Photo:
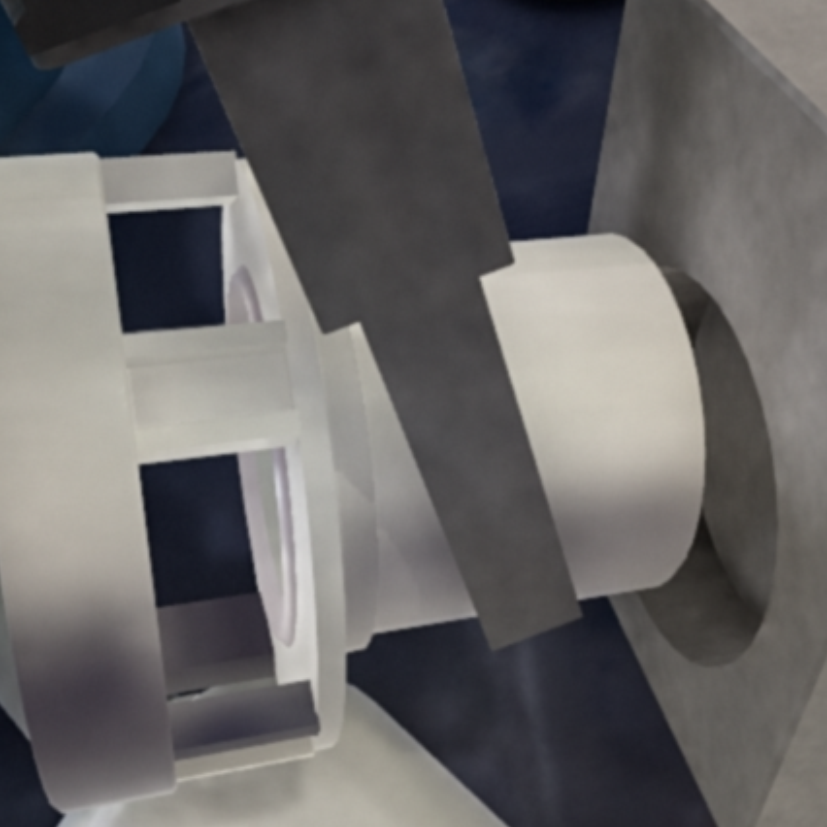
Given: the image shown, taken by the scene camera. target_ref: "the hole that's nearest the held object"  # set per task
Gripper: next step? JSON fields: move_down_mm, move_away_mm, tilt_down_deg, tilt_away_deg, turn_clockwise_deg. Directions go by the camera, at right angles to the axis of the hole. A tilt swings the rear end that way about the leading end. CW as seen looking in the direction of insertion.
{"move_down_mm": 9.0, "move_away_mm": -4.6, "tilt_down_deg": 0, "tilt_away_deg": 0, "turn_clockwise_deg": 0}
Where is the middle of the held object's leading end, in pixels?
x=625, y=411
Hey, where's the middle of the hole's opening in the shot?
x=674, y=467
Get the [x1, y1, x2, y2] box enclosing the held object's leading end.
[562, 234, 707, 586]
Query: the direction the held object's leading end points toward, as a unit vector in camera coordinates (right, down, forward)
[0.96, -0.12, 0.26]
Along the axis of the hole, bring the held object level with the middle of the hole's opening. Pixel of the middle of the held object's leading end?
x=653, y=407
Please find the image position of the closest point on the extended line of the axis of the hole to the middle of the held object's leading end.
x=646, y=471
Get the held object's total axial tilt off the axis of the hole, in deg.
0.4
